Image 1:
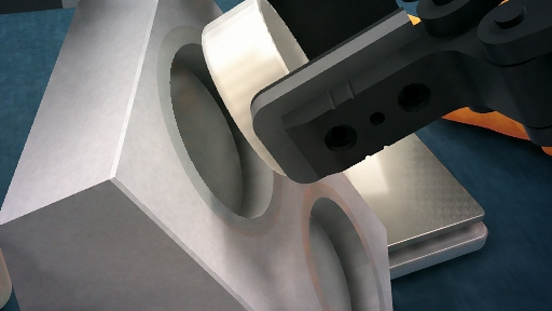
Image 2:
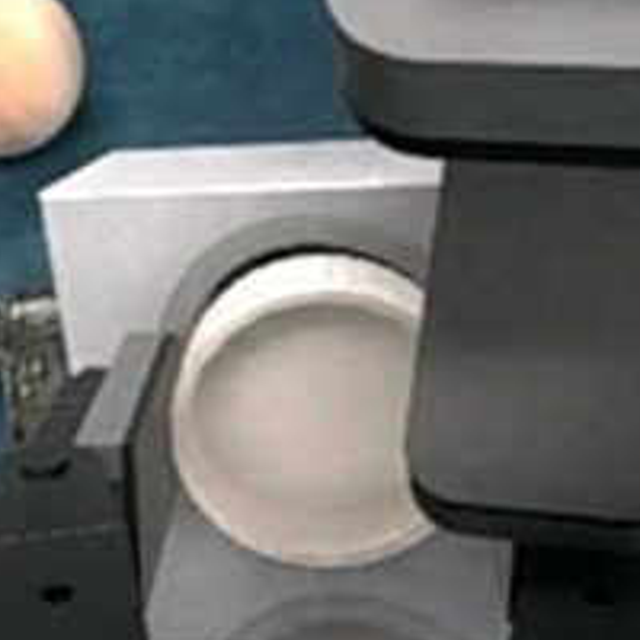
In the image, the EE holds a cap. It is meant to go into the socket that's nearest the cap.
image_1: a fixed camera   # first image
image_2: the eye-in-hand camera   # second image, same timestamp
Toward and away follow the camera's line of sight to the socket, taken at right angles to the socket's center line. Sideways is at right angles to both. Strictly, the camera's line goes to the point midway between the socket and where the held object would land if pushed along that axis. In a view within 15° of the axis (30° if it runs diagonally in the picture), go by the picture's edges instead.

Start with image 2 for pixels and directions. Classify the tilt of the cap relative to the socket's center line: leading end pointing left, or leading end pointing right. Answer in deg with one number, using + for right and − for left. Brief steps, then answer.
Leading end at x=326, y=385
10 mm back along its center line: x=325, y=415
If it were straight, that would be at x=309, y=415
The difference has a component of 13.7 px right
At about 7.38 px/mm, that's 13.7 / 7.38 = 1.9 mm
Its rear end leans asin(1.9 / 10) = 11° that way, so its leading end points left
=> -11
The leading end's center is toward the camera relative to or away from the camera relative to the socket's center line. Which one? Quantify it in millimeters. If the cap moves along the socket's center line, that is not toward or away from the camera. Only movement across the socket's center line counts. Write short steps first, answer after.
Image 2: leading end at x=326, y=385, socket at x=323, y=384
Image 1: leading end at x=245, y=103, socket at x=226, y=129
Let g be the gap along the axis, d the offset away from image 2's camera, and s the offset to the right in image 2
s ≈ 0.4 mm
In image 2 it looks 0.0 mm out along the axis: 0.46 g + 0.89 d = 0.0
In image 1 it looks 6.6 mm out along the axis: 0.91 g + 0.04 d + 0.42 s = 6.6
Solving: g = 7.2 mm, d = -3.7 mm
=> Toward, 3.7 mm
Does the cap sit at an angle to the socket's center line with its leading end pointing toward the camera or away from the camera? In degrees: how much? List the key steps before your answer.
Leading end at x=326, y=385
10 mm back along its center line: x=325, y=415
If it were straight, that would be at x=309, y=415
The difference has a component of 6.5 px toward the camera
At about 6.48 px/mm, that's 6.5 / 6.48 = 1.0 mm
Its rear end leans asin(1.0 / 10) = 6° that way, so its leading end points away from the camera
=> Away, 6 degrees
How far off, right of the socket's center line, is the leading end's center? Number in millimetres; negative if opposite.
+0.4
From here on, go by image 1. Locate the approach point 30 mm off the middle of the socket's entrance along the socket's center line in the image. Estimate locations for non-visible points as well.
x=337, y=82
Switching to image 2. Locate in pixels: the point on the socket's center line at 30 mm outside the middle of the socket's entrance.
x=270, y=480
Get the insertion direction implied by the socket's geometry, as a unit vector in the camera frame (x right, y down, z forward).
[0.22, -0.32, 0.92]
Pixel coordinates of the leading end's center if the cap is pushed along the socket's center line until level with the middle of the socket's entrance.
x=337, y=365
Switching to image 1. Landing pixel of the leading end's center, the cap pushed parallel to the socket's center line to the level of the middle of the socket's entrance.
x=219, y=114
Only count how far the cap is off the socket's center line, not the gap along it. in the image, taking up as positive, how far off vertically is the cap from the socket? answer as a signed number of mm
+3.9 mm
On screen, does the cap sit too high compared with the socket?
Yes
